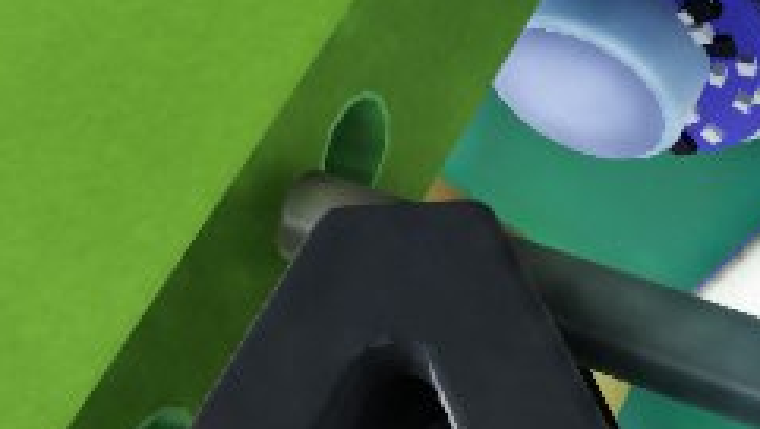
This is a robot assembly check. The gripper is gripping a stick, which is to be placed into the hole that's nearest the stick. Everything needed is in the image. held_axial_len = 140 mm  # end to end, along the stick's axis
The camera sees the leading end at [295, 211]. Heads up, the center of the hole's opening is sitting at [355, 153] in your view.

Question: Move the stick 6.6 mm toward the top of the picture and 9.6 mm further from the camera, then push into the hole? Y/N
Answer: No. Tilt the stick's tail end 6° nearer to the camera, pivoting on its leading end. Then make that move, and guide it straight in.
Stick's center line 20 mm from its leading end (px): [501, 283]
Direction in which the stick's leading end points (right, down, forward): [-0.87, -0.26, 0.42]
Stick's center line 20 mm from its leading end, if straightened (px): [495, 275]
